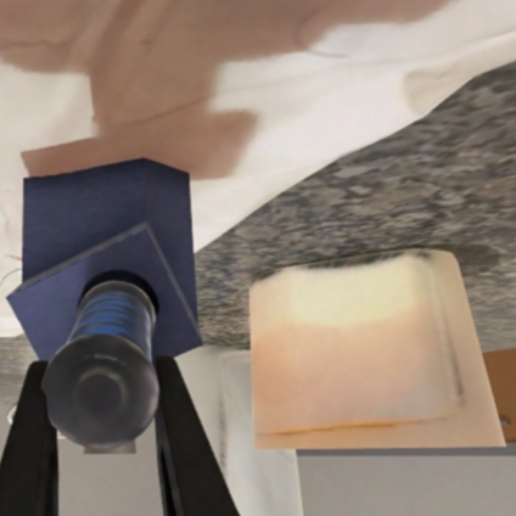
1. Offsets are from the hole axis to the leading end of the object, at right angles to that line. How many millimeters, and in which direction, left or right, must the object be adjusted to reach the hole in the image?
0.6 mm, left

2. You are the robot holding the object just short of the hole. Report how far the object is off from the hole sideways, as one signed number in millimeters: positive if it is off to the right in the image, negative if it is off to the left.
+0.6 mm

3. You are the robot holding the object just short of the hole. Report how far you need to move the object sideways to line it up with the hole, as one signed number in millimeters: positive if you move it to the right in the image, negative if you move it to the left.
-0.6 mm

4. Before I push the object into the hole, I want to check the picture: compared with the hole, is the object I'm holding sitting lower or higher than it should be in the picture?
higher
